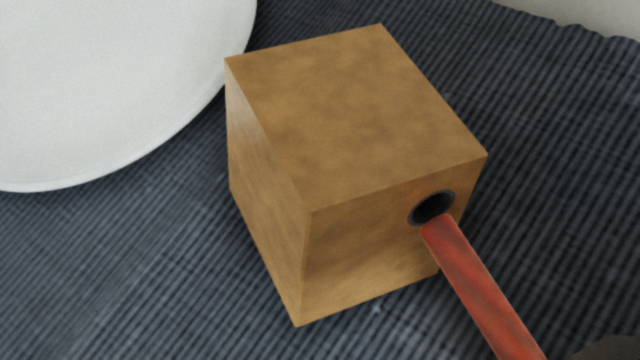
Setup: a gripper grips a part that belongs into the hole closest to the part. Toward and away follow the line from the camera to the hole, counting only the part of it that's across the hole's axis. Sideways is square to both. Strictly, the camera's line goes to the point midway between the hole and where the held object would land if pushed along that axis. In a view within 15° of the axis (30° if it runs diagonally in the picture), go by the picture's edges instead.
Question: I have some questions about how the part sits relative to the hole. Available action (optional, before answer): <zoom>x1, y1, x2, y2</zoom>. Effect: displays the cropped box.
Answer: <zoom>370, 170, 510, 310</zoom>
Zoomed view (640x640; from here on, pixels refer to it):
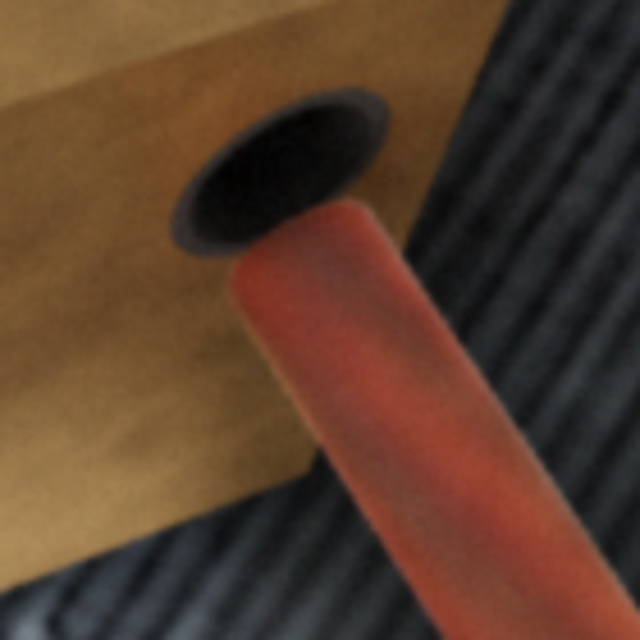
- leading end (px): [293, 246]
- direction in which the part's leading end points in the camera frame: [-0.44, -0.78, 0.45]
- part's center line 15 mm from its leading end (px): [460, 501]
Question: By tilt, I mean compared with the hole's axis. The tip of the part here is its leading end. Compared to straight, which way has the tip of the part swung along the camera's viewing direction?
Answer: Toward the camera
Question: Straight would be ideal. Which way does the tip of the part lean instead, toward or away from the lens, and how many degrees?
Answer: Toward the lens, 7.0°
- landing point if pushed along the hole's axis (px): [255, 192]
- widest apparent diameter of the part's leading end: 167 px
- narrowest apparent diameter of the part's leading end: 51 px
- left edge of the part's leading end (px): [223, 290]
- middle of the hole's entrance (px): [281, 175]
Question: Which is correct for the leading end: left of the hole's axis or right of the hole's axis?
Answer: left
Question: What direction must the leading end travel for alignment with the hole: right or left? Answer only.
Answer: right
